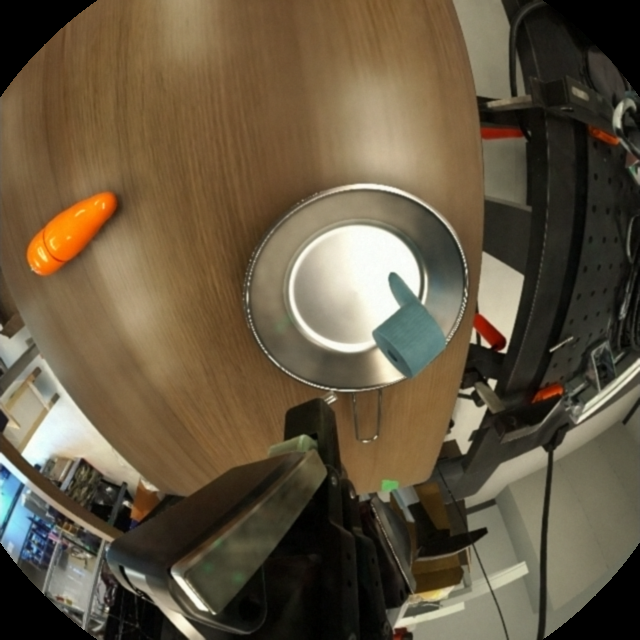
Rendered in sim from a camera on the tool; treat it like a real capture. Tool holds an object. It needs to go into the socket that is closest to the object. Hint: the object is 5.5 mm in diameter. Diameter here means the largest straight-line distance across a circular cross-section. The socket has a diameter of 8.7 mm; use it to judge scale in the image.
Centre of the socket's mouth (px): (391, 355)
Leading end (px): (334, 395)
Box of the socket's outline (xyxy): [386, 348, 397, 361]
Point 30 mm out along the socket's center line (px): (346, 393)
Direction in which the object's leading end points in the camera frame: [0.83, -0.56, -0.06]

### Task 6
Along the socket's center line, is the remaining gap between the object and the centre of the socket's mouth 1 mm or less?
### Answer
No
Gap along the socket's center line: 35 mm
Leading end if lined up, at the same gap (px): (338, 399)
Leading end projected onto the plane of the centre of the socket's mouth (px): (389, 350)

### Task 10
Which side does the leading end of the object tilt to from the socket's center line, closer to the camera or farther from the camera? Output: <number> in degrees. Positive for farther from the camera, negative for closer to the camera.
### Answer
-7

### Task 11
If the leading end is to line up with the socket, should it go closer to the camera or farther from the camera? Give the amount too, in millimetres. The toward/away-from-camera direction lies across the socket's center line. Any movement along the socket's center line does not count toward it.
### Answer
Hard to tell from this view: probably between 0 mm and 10 mm farther. I'd look again from closer, or from another side.
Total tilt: 10 degrees
